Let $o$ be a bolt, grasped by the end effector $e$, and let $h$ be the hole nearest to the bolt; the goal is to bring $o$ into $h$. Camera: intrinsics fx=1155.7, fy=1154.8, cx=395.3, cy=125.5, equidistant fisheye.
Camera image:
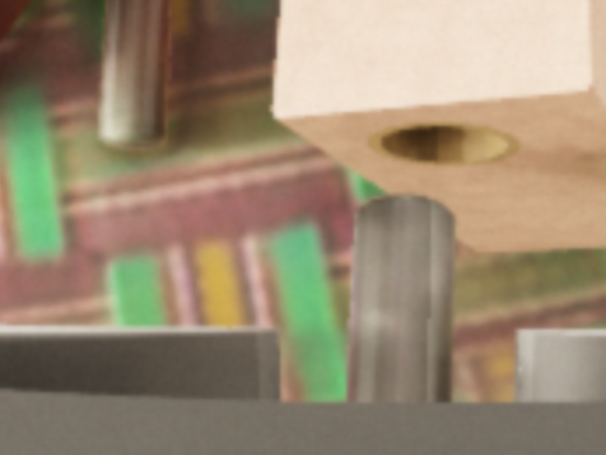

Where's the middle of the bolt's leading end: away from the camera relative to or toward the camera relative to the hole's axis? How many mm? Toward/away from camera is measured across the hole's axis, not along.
0 mm
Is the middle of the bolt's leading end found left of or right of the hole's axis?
Left
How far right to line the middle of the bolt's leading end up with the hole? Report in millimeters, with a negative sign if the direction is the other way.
4
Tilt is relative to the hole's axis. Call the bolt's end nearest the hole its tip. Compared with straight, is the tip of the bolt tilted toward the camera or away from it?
The tip is tilted 4° away from the camera.
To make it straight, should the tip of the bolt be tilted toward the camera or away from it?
The tip should be tilted 4° toward the camera.
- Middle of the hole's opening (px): [443, 145]
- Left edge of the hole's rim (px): [379, 143]
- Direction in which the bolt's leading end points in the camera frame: [0.03, -0.93, 0.37]
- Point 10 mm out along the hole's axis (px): [441, 239]
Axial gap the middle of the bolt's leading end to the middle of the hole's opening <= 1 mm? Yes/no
No
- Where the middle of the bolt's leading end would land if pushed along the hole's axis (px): [407, 143]
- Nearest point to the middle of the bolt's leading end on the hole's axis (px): [442, 207]
